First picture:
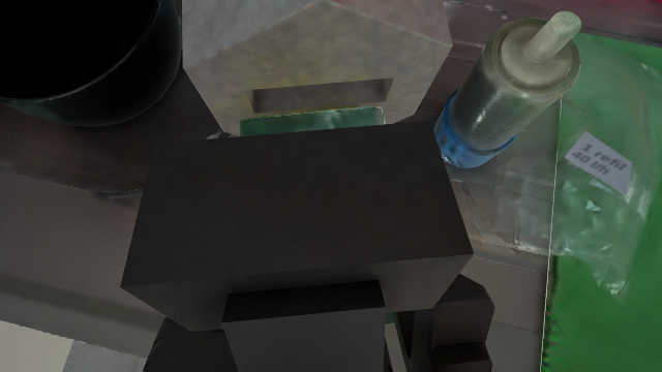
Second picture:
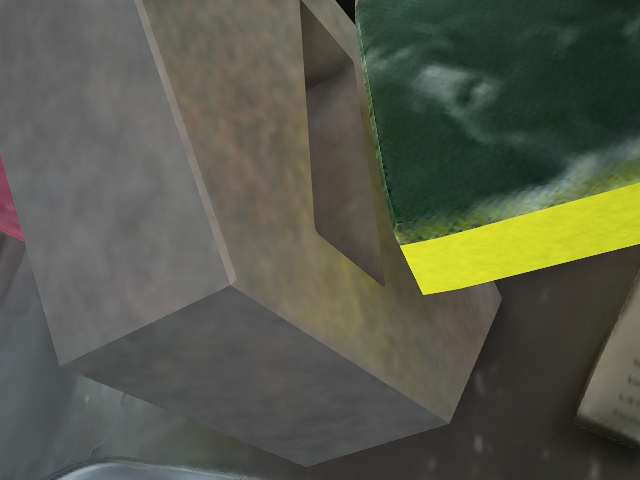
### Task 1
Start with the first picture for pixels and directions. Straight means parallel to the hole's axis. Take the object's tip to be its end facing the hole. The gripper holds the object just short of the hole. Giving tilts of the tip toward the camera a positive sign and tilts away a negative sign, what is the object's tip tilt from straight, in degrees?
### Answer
+14°
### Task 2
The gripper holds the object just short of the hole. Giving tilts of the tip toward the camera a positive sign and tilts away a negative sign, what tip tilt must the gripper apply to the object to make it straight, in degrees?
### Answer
-14°
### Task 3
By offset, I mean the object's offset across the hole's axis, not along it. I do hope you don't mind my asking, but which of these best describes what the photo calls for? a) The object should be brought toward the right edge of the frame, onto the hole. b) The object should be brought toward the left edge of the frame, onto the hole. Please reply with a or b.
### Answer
a
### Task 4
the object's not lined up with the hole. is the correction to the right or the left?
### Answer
to the right
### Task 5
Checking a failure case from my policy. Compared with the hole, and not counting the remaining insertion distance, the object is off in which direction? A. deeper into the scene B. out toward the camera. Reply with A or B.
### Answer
A
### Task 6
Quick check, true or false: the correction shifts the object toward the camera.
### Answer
True
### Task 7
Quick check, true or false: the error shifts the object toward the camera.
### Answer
False
